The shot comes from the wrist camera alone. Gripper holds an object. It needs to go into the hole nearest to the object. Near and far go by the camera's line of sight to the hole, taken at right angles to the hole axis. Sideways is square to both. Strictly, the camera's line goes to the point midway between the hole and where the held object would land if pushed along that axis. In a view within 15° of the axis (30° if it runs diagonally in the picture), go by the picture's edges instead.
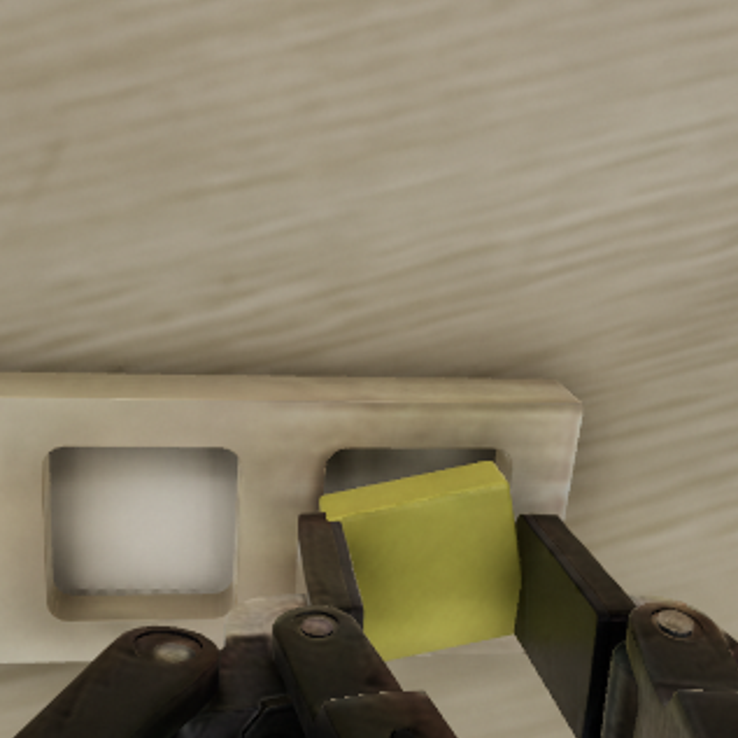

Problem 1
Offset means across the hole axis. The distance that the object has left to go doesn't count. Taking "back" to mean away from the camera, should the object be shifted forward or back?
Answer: back

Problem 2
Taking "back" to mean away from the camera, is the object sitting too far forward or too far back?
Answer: too far forward

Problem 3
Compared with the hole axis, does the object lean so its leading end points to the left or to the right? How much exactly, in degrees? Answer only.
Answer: 1° right

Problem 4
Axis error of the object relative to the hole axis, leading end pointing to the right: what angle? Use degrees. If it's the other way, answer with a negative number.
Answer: 1

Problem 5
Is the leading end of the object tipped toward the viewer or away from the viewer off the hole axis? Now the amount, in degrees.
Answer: 3° away

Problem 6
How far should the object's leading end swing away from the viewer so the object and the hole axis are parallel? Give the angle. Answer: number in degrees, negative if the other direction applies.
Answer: -3

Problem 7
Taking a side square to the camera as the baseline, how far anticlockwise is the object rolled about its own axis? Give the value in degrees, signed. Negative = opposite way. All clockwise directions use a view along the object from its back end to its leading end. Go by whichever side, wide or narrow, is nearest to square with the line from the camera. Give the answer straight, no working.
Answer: -12

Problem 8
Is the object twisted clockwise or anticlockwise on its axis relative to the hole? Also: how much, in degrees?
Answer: 14° anticlockwise

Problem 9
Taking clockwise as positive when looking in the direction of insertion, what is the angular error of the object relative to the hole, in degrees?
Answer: -14°

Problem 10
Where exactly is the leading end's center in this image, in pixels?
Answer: (417, 549)

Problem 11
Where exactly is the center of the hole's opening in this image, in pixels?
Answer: (412, 535)

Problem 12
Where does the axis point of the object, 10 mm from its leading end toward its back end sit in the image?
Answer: (429, 576)

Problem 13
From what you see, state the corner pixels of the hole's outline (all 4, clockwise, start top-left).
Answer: (326, 447), (515, 448), (491, 616), (313, 618)

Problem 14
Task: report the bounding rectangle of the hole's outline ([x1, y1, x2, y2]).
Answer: [313, 447, 515, 618]

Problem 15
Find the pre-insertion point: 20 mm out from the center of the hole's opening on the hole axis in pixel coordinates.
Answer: (439, 591)

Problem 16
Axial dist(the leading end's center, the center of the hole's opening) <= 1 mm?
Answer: No

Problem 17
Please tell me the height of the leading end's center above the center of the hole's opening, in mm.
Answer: 7.6

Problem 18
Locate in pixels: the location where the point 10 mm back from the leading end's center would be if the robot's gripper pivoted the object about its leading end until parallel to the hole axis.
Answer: (431, 578)

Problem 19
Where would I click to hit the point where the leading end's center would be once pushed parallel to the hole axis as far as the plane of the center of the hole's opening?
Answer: (407, 529)
